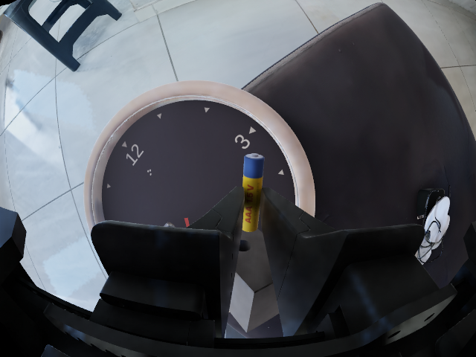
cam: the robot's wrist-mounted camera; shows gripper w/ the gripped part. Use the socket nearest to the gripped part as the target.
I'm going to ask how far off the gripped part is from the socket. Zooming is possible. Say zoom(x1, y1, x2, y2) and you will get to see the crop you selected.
zoom(170, 160, 290, 280)
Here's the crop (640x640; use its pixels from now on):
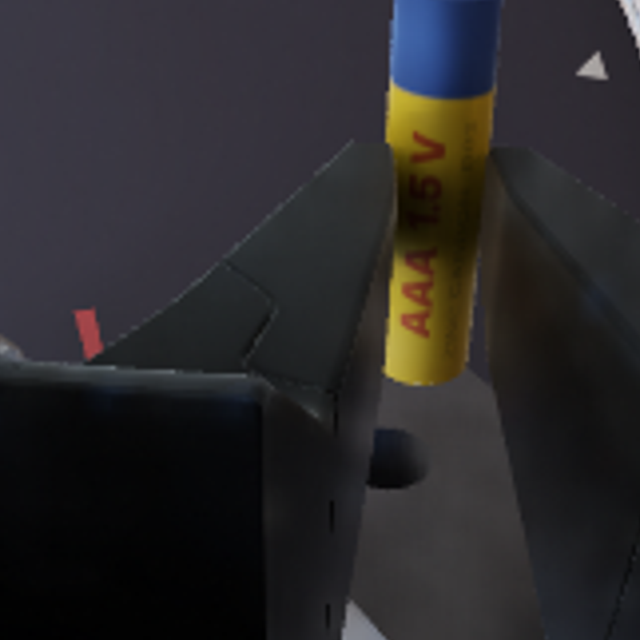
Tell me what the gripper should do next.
Move the gripped part 2.9 mm left and 3.4 mm to the near side. Then guide it straight in.
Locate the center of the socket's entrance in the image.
(385, 457)
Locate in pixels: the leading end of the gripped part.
(420, 362)
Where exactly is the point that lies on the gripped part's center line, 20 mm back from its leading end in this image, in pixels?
(433, 201)
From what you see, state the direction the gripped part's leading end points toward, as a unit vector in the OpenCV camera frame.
[-0.04, 0.93, 0.37]
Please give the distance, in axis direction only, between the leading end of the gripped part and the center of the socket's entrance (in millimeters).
11.3
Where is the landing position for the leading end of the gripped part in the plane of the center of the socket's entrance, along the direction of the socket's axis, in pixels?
(412, 441)
